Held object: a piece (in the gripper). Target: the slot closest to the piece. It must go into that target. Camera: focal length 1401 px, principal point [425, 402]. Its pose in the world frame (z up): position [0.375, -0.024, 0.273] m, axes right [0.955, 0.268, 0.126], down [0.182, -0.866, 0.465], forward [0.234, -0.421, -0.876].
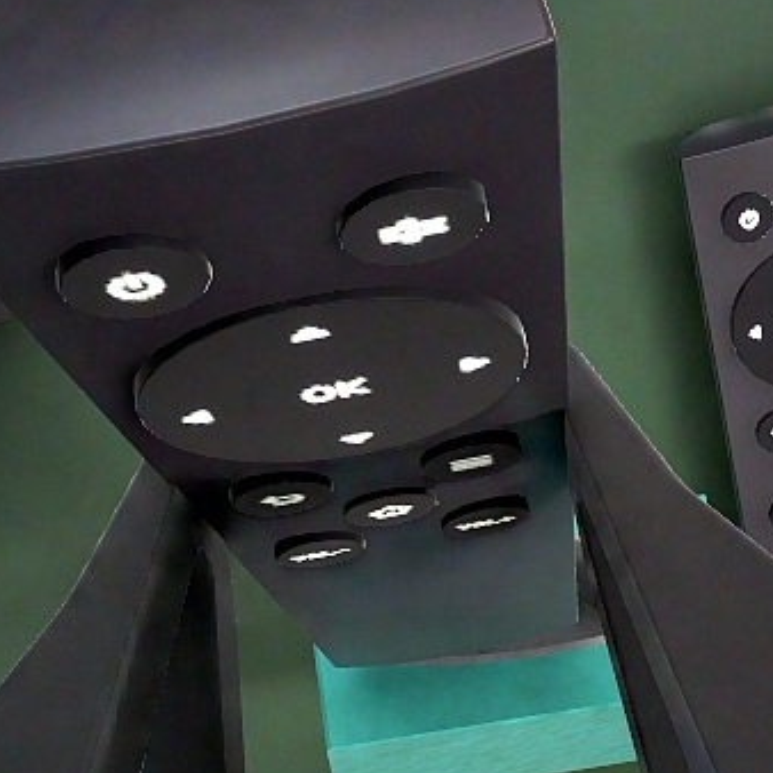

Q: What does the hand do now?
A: Swing the piece's tail end 5 degrees right and 8 degrees farther from the camera, pivoting on its leading end. Move the piece 13 mm right and 9 mm farther from the camera. Then slide it straight in.
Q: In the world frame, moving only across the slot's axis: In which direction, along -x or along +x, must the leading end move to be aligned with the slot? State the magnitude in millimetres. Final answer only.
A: 13 mm +x
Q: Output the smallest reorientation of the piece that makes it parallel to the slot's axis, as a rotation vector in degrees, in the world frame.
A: [-8, 1, -6]
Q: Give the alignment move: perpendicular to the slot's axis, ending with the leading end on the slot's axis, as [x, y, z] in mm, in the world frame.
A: [12.7, 7.5, -4.1]
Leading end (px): [449, 609]
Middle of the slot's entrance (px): [522, 597]
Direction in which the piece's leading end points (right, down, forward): [0.11, 0.36, 0.93]
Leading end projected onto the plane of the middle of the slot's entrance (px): [448, 633]
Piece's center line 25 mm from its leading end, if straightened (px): [452, 554]
